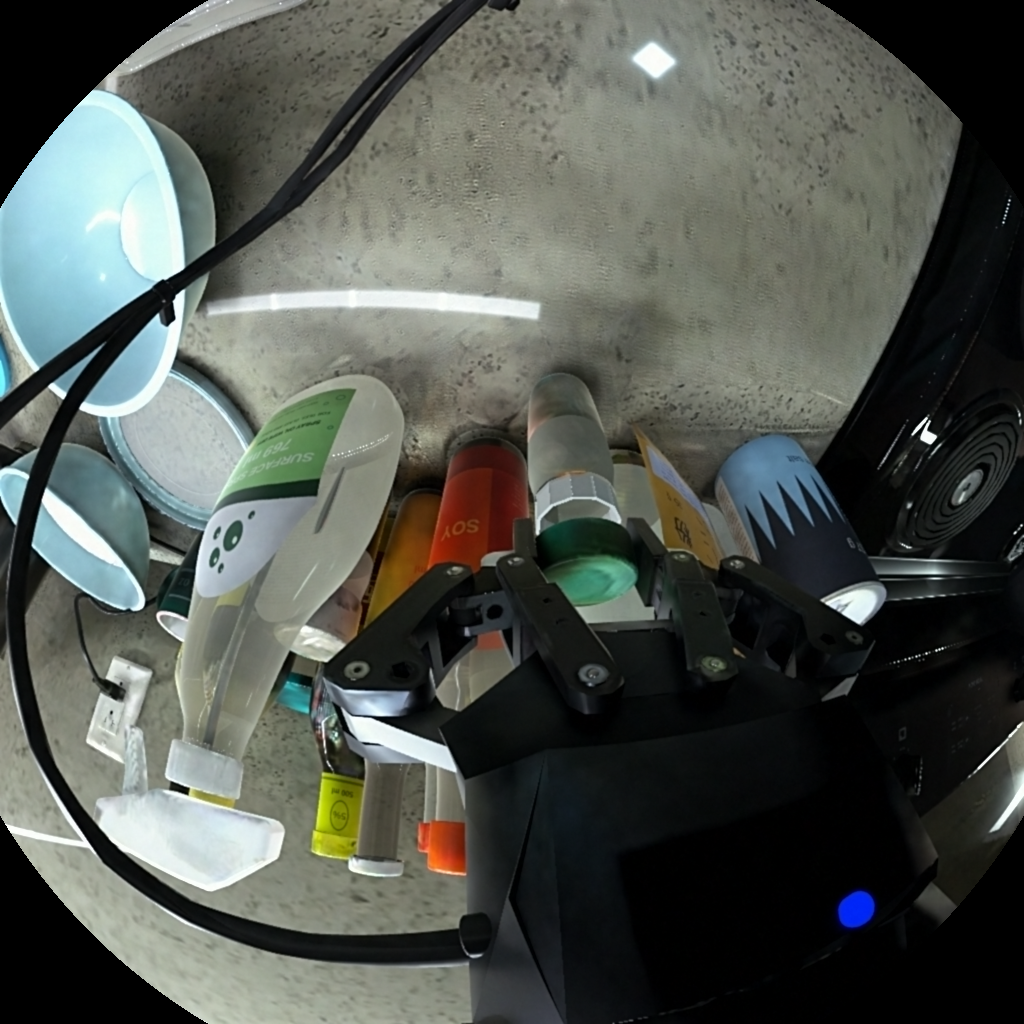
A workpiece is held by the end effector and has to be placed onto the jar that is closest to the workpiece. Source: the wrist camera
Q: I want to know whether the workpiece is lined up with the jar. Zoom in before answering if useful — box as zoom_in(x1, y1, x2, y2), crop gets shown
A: zoom_in(500, 430, 680, 610)
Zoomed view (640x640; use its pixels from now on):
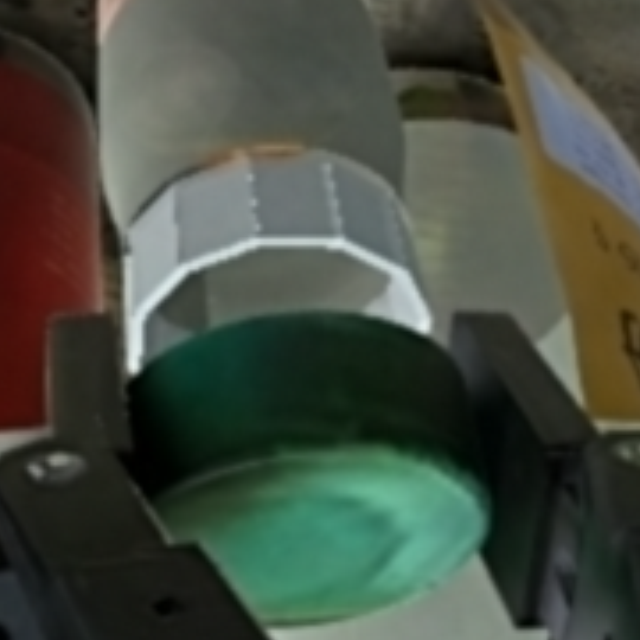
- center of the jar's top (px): (279, 344)
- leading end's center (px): (286, 417)
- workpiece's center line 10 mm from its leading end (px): (296, 492)
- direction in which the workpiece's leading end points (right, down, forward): [-0.01, -0.77, 0.63]
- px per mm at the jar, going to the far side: 5.4
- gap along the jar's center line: 0.0116 m
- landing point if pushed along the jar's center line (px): (276, 341)
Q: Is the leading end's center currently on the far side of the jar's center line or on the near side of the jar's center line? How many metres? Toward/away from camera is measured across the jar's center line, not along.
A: 0.0006 m to the near side
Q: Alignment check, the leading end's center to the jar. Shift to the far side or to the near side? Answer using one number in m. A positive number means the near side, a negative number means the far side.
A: -0.0006
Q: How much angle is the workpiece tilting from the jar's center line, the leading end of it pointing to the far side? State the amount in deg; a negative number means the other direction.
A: -4.0
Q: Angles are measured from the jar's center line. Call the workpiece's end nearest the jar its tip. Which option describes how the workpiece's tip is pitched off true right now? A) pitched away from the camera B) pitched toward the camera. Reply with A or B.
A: B
